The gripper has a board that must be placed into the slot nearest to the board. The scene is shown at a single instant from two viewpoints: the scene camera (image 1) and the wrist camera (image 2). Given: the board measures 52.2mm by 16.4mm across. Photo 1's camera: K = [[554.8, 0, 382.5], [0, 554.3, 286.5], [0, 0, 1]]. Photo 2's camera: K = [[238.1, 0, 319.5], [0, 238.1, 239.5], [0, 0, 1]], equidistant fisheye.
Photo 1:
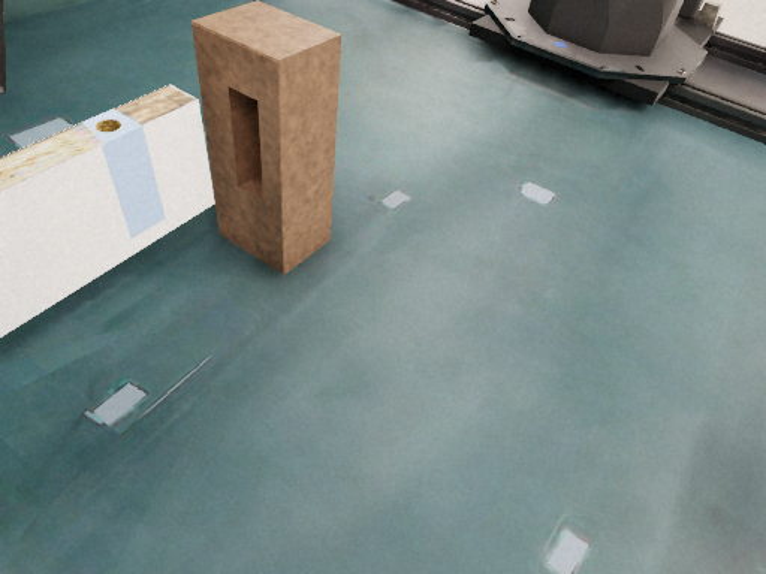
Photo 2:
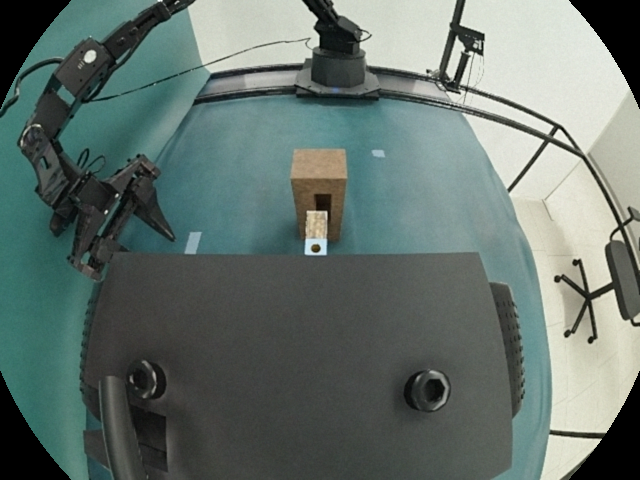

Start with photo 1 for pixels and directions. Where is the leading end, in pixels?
(194, 148)

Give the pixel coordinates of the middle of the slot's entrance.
(246, 147)

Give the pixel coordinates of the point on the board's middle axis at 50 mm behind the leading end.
(90, 203)

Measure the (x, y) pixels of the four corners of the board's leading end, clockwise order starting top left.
(170, 84), (198, 99), (215, 203), (190, 188)

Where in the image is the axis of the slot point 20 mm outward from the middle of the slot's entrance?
(213, 164)

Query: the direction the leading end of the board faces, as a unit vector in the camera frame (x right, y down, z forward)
[0.58, -0.56, 0.59]

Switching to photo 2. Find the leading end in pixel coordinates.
(317, 226)

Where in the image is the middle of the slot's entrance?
(322, 210)

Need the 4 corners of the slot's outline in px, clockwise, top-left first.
(313, 193), (332, 193), (330, 223), (315, 223)

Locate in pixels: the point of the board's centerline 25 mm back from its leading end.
(316, 250)

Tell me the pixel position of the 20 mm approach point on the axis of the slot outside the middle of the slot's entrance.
(322, 226)

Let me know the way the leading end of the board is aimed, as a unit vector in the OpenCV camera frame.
[0.02, -0.90, 0.44]

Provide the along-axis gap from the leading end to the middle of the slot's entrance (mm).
25.2 mm

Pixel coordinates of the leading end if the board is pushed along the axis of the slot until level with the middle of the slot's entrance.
(317, 205)

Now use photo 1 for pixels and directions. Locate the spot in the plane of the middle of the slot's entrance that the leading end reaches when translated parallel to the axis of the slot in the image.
(237, 126)

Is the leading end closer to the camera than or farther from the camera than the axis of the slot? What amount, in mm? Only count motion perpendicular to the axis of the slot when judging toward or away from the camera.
closer, 1.4 mm

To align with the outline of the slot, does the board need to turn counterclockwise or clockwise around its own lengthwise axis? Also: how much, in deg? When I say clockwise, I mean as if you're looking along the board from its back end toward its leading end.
counterclockwise, 1 degree

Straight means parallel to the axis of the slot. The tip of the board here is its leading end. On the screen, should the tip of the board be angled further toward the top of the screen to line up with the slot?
No

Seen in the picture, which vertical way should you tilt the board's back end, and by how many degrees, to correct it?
Up, 2°

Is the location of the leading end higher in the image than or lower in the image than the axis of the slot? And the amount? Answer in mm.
higher, 9.8 mm

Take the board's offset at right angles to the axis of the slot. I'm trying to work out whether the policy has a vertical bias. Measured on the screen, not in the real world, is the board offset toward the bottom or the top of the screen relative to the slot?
Top

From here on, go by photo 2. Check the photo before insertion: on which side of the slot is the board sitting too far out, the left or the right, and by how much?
The left, 5.3 mm

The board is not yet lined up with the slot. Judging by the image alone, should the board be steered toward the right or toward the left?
Toward the right
